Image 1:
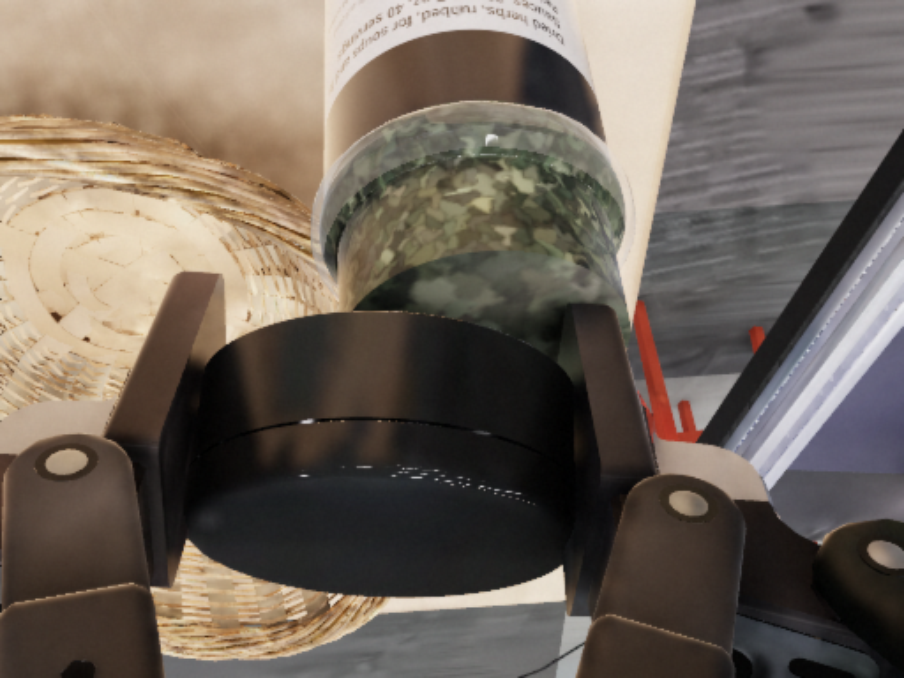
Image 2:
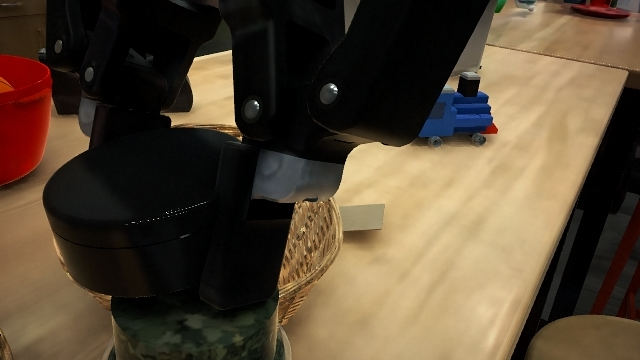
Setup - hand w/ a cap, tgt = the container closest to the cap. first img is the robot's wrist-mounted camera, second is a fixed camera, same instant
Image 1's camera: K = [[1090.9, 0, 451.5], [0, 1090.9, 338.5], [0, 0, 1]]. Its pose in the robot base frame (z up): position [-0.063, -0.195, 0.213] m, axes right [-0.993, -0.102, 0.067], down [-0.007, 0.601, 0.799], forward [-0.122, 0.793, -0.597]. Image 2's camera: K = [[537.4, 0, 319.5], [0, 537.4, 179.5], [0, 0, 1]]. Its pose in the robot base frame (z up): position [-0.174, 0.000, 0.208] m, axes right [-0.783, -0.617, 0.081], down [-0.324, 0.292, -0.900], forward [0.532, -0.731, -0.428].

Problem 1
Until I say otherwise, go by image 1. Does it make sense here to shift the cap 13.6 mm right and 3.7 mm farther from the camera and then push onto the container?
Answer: Not yet. Swing the cap's tail end 5 degrees right and 8 degrees closer to the camera, pivoting on its leading end. Then make that move, and push it straight on.
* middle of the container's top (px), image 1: [485, 347]
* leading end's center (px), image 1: [389, 403]
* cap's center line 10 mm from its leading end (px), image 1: [386, 473]
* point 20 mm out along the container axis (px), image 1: [498, 470]
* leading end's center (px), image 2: [166, 233]
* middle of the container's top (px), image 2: [197, 292]
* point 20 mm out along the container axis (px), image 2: [196, 224]
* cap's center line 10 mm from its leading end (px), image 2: [158, 200]
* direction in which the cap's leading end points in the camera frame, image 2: [0.07, 0.87, 0.49]
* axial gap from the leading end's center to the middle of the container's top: 10.7 mm
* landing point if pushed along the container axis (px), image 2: [168, 267]
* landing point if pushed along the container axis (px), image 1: [387, 339]
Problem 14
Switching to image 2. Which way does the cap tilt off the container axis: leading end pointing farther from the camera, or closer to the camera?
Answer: farther
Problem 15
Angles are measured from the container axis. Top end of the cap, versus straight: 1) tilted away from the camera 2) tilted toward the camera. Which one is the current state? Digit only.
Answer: 2
